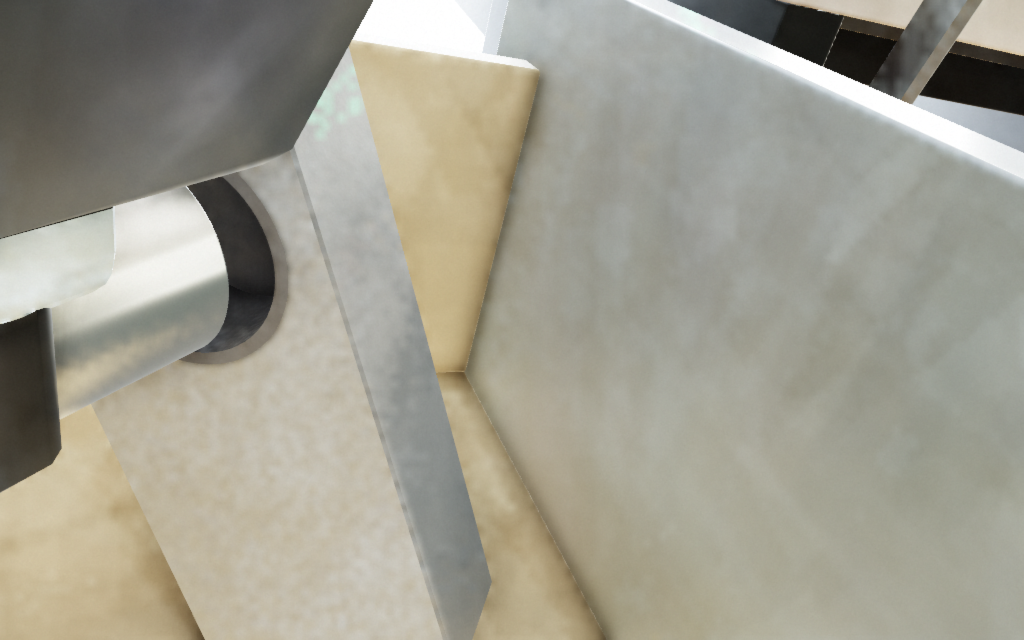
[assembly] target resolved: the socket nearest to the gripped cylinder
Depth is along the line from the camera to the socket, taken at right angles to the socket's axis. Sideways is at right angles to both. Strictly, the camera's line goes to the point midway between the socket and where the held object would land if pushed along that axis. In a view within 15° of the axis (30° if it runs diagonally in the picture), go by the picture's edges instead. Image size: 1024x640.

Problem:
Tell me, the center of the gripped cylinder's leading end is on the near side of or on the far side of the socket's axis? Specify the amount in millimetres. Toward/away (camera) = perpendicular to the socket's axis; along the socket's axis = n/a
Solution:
1.2 mm to the near side
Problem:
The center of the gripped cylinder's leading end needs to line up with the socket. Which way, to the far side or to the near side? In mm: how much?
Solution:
1.2 mm to the far side
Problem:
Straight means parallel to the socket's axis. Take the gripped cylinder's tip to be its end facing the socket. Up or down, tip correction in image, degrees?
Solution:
Up 9°
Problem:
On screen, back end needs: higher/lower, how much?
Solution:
Lower, 9°
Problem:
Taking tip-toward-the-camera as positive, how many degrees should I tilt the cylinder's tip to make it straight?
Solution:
-11 degrees
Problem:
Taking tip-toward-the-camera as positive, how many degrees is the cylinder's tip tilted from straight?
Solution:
11 degrees
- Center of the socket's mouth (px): [173, 255]
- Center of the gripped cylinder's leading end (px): [150, 254]
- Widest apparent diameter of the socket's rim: 233 px
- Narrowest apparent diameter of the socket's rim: 169 px
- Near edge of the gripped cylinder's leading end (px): [208, 216]
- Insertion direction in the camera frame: [0.23, -0.44, 0.87]
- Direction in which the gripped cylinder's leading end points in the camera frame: [0.45, -0.37, 0.81]
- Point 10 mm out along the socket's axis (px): [130, 280]
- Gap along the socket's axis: 5.0 mm
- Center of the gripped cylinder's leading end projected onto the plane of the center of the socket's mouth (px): [171, 242]
